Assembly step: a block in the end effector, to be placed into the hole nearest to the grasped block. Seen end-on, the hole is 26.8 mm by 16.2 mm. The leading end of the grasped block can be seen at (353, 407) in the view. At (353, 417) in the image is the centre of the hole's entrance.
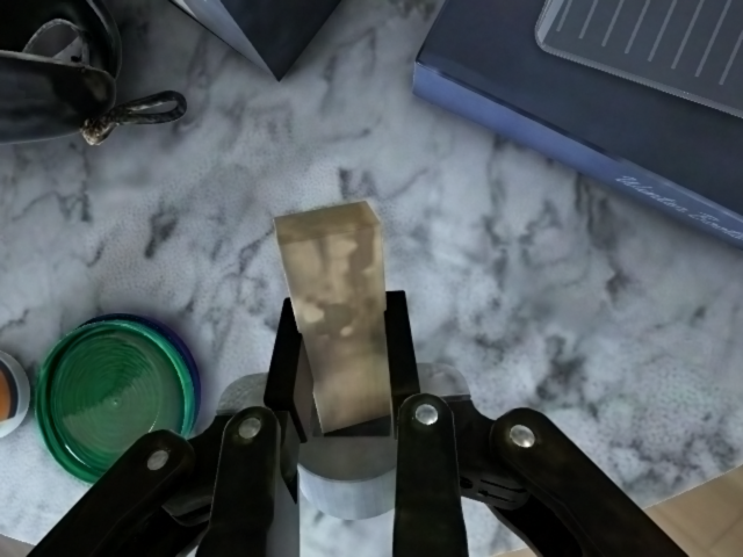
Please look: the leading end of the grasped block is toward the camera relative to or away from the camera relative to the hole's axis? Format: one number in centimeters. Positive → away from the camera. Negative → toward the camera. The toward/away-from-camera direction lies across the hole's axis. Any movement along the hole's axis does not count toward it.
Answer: 0.29

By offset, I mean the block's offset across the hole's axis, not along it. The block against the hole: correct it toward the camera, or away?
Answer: toward the camera

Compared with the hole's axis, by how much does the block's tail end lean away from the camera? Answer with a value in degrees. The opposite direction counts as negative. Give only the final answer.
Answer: -5

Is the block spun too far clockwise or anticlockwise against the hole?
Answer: anticlockwise

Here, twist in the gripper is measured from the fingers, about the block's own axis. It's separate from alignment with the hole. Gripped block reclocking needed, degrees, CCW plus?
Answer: -14°

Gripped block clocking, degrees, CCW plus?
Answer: +14°

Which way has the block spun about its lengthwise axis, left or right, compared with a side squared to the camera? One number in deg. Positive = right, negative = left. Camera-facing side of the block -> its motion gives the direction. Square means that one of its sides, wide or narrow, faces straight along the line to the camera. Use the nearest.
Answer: 6
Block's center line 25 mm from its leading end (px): (346, 359)
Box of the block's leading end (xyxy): [315, 382, 393, 434]
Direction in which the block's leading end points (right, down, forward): [0.07, 0.81, 0.59]
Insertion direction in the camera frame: [0.09, 0.86, 0.51]
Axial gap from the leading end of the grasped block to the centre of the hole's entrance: 0.18 cm
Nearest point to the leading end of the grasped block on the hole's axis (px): (352, 413)
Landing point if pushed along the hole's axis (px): (354, 410)
